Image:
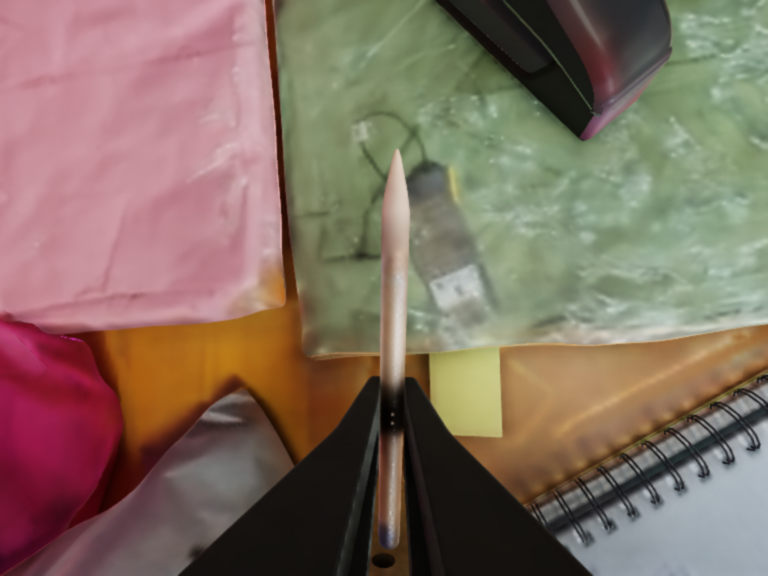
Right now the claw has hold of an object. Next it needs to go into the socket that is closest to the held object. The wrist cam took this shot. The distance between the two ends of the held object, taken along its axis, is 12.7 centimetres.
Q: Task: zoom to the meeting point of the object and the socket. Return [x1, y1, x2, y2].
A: [320, 430, 460, 570]
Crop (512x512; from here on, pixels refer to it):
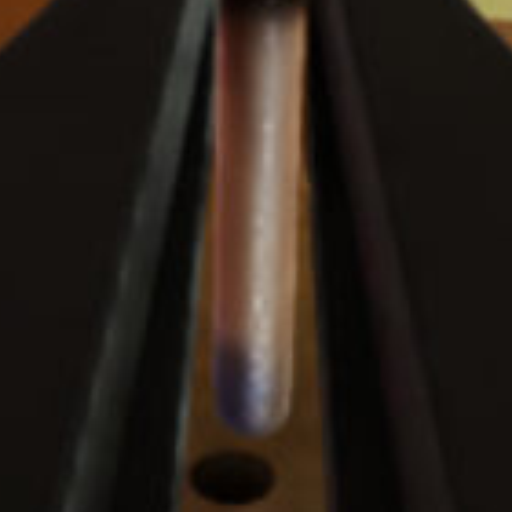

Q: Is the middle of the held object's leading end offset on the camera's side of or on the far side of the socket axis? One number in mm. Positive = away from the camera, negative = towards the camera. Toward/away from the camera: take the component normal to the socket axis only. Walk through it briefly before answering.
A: Leading end at (251, 412), socket at (232, 476)
Gap along the axis ≈ 3.7 mm
Pushed straight in, it lands at (250, 453)
Its miss has a component of 23.6 px away from the camera
Scale that way ≈ 6.7 px/mm
Offset = 23.6 / 6.7 = 3.5 mm
Answer: 3.5

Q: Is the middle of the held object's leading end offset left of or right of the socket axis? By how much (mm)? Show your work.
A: Leading end at (251, 412), socket at (232, 476)
Gap along the axis ≈ 3.7 mm
Pushed straight in, it lands at (250, 453)
Its miss has a component of 18.1 px right
Scale that way ≈ 10.85 px/mm
Offset = 18.1 / 10.85 = 1.7 mm
Answer: Right, 1.7 mm

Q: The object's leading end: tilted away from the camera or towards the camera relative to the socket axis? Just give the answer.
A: Away

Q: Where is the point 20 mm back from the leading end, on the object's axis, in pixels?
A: (255, 243)

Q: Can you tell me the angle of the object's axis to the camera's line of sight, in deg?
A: 39°

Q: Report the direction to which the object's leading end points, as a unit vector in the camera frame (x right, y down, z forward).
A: [-0.01, 0.96, 0.29]

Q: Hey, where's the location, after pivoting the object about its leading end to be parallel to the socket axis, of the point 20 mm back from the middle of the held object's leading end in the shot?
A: (255, 188)

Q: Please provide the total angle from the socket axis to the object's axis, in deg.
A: 23°
